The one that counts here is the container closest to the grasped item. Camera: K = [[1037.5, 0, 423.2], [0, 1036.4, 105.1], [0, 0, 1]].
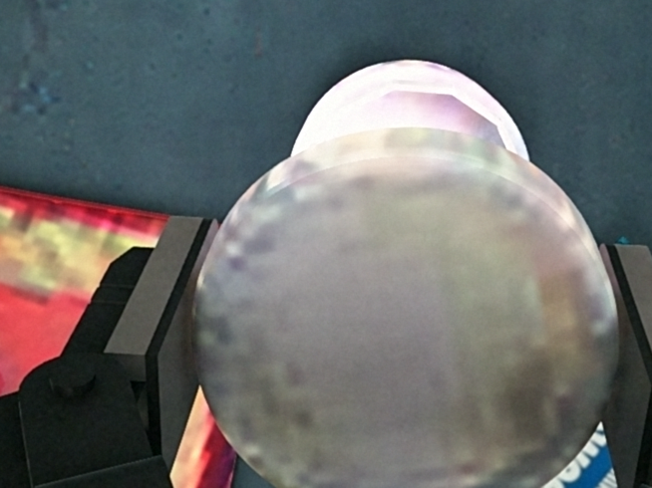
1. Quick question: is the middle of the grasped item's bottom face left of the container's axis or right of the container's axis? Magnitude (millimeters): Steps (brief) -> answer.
Leading end at [407, 318], container at [414, 196]
Gap along the axis ≈ 92.3 mm
Pushed straight on, it lands at [389, 173]
Its miss has a component of 24.6 px left
Scale that way ≈ 4.26 px/mm
Offset = 24.6 / 4.26 = 5.8 mm
Final answer: left, 5.8 mm
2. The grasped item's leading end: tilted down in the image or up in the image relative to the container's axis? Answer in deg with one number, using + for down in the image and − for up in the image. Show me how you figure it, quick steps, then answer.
Leading end at [407, 318]
10 mm back along its center line: [405, 355]
If it were straight, that would be at [410, 345]
The difference has a component of 10.8 px down in the image
At about 6.9 px/mm, that's 10.8 / 6.9 = 1.6 mm
Its back end leans asin(1.6 / 10) = 9° that way, so its leading end points up in the image
Final answer: -9
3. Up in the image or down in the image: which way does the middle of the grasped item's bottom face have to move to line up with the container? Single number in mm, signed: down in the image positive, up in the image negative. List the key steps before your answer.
Leading end at [407, 318], container at [414, 196]
Gap along the axis ≈ 92.3 mm
Pushed straight on, it lands at [389, 173]
Its miss has a component of 24.1 px up in the image
Scale that way ≈ 4.14 px/mm
Offset = 24.1 / 4.14 = 5.8 mm
Final answer: 5.8
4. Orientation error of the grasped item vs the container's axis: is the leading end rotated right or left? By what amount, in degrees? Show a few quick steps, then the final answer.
Leading end at [407, 318]
10 mm back along its center line: [405, 355]
If it were straight, that would be at [410, 345]
The difference has a component of 5.0 px left
At about 7.29 px/mm, that's 5.0 / 7.29 = 0.7 mm
Its back end leans asin(0.7 / 10) = 4° that way, so its leading end points right
Final answer: right, 4 degrees
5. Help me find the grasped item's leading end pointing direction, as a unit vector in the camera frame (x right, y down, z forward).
[0.01, -0.32, 0.95]
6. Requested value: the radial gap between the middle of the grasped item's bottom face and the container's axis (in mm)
8.2 mm
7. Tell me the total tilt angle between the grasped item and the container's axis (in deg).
10 degrees
